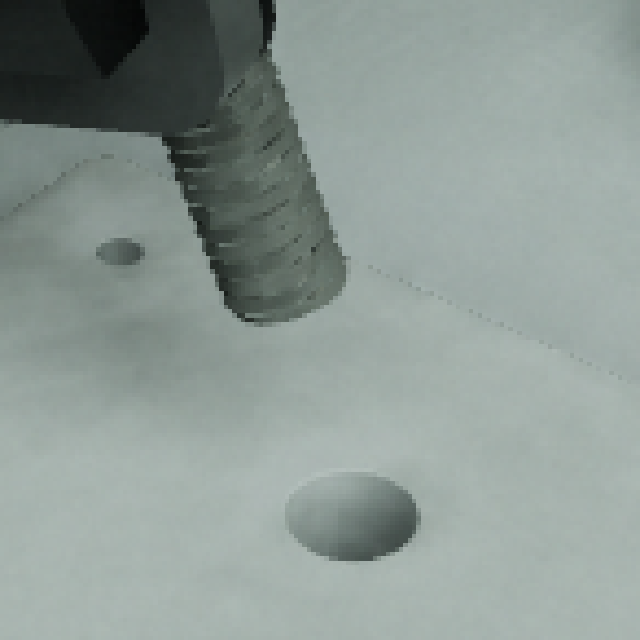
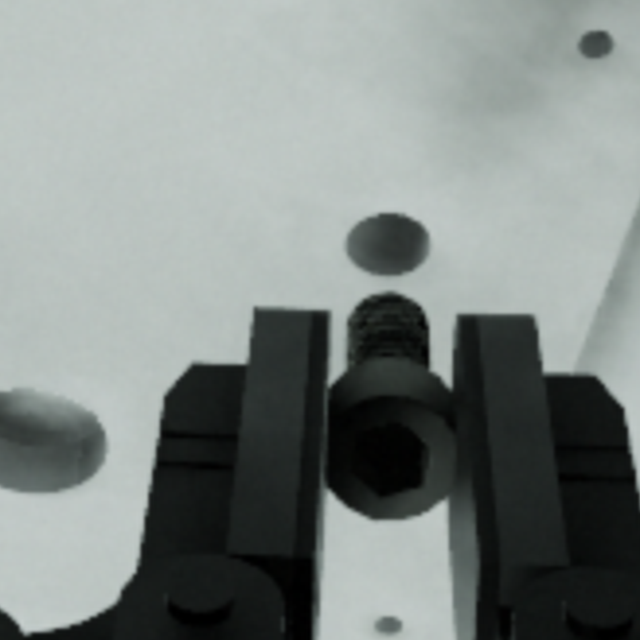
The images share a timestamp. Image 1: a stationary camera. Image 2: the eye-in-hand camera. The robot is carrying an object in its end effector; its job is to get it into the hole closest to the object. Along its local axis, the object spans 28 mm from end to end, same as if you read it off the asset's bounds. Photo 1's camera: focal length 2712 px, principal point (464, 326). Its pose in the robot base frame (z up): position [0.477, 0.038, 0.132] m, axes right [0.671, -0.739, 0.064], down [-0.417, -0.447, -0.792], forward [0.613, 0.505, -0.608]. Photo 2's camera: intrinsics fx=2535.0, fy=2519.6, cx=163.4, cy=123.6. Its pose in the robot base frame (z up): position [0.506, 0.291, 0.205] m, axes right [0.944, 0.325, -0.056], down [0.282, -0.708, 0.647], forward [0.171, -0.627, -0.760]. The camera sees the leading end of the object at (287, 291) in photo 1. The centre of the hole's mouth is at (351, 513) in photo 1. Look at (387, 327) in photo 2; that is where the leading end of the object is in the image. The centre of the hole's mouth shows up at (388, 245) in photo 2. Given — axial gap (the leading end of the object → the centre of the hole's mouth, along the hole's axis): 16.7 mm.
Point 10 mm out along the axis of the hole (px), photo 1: (357, 393)
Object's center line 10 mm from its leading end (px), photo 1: (236, 150)
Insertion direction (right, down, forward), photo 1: [-0.06, 0.79, 0.61]
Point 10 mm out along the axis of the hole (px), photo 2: (389, 314)
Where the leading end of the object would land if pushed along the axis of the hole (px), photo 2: (385, 210)
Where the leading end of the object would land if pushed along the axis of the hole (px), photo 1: (281, 496)
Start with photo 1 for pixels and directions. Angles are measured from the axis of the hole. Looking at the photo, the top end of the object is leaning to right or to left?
left
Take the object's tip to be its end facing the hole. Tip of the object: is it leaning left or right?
Right.
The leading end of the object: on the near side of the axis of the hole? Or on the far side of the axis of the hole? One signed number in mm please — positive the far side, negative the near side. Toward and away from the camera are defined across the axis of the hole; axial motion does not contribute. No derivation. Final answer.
1
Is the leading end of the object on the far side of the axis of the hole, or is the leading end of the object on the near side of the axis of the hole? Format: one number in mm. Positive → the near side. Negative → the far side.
-1
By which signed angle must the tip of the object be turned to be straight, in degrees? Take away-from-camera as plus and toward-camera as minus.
+8°
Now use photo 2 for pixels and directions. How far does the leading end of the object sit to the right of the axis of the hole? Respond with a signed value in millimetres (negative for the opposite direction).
0
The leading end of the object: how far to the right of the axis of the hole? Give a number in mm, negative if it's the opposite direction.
0
